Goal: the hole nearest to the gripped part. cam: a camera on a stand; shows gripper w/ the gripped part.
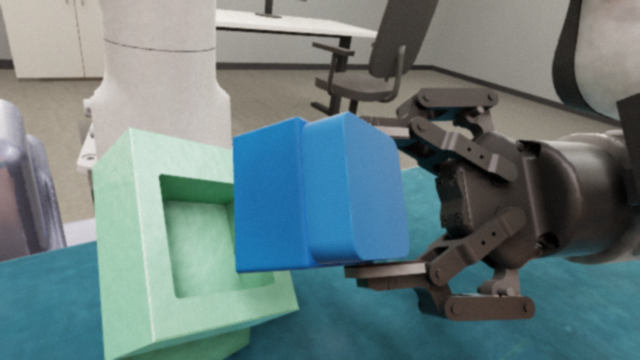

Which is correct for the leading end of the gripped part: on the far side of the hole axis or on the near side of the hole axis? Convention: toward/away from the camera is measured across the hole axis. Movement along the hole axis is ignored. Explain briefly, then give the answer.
Leading end at (277, 207), hole at (221, 232)
Gap along the axis ≈ 39.3 mm
Pushed straight in, it lands at (232, 233)
Its miss has a component of 9.9 px to the far side
Scale that way ≈ 1.31 px/mm
Offset = 9.9 / 1.31 = 7.6 mm
=> Far side

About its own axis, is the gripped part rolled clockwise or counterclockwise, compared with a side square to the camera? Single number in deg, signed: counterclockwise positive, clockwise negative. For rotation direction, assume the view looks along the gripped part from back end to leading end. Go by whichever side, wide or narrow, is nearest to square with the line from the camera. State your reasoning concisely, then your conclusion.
Across its leading end, its midline runs from (274, 149) to (280, 269)
Square to the camera, that would run from (267, 148) to (287, 268)
So it's rolled about 11° clockwise
=> -11

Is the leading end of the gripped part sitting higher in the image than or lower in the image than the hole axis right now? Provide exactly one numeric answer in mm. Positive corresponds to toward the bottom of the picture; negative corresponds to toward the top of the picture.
3.9

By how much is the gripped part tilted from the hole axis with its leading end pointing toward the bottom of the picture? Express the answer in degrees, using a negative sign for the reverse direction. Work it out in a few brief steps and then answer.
Leading end at (277, 207)
50 mm back along its center line: (360, 193)
If it were straight, that would be at (349, 166)
The difference has a component of 29.2 px toward the bottom of the picture
At about 2.13 px/mm, that's 29.2 / 2.13 = 13.7 mm
Its back end leans asin(13.7 / 50) = 16° that way, so its leading end points toward the top of the picture
=> -16
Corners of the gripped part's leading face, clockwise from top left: (231, 135), (307, 160), (314, 266), (235, 274)
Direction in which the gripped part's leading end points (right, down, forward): [-0.84, 0.17, 0.51]
